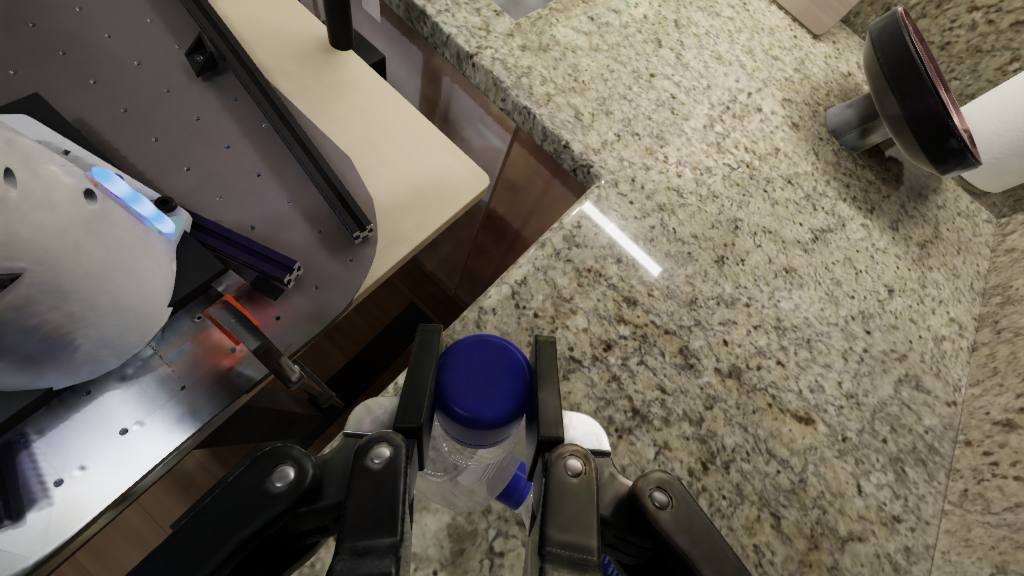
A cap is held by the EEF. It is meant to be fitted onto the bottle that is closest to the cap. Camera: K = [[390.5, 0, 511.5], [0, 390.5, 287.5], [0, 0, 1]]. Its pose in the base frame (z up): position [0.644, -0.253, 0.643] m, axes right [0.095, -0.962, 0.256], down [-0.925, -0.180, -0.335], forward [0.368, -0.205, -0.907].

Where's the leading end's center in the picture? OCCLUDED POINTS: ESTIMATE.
(480, 402)
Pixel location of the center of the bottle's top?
(484, 424)
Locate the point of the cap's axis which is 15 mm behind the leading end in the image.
(483, 384)
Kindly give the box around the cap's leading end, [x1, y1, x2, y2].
[434, 362, 524, 449]
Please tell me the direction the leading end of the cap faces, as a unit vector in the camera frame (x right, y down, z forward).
[-0.12, 0.61, 0.78]
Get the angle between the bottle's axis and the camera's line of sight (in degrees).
11
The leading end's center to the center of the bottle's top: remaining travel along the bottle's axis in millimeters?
Hard to tell from nearly end-on: probably 1 to 16 mm. A side view would settle it.
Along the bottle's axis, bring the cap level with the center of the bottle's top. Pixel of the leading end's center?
(476, 404)
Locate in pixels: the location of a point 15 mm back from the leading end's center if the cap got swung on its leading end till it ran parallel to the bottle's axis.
(489, 399)
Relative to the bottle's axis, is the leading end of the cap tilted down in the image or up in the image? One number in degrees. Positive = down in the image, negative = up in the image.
17
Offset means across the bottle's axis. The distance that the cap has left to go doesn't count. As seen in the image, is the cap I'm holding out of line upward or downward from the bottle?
upward
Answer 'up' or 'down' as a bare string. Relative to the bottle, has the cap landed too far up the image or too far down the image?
up
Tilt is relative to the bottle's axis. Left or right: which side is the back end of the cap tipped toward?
Left
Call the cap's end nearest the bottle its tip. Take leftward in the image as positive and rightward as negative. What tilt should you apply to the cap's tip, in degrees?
7°
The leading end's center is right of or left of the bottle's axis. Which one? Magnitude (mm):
3.3 mm left
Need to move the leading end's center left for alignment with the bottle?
No
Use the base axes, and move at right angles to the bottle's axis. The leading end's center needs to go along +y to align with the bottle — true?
No
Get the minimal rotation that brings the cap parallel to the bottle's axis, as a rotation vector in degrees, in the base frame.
[9, -17, 0]
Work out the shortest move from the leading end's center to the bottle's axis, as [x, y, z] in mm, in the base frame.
[-6.3, -3.9, 0.0]
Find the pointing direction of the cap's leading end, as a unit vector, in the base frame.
[-0.29, -0.16, -0.95]
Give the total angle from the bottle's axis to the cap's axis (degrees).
19
